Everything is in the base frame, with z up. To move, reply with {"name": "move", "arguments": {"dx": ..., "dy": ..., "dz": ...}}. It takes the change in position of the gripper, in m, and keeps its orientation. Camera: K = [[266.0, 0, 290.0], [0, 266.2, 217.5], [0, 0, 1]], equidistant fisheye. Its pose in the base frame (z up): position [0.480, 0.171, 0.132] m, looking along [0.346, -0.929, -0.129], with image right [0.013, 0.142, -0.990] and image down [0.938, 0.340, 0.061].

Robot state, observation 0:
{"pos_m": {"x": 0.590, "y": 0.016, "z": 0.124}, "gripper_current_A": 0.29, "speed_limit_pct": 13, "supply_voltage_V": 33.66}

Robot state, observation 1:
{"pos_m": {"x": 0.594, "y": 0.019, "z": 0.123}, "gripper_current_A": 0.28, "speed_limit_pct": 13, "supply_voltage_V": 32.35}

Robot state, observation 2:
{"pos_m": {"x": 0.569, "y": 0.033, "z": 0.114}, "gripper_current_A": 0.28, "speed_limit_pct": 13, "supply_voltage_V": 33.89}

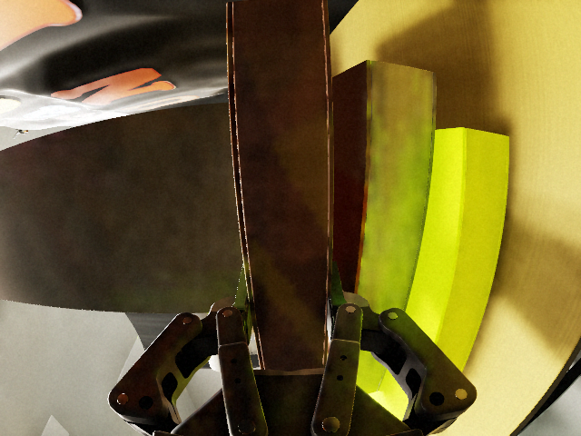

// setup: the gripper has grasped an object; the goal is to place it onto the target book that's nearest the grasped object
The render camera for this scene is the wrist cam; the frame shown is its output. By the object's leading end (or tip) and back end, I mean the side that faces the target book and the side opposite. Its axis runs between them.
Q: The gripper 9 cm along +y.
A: {"name": "move", "arguments": {"dx": 0.000, "dy": 0.090, "dz": 0.000}}

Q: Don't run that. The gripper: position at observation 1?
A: {"x": 0.594, "y": 0.019, "z": 0.123}

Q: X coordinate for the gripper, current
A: 0.569 m
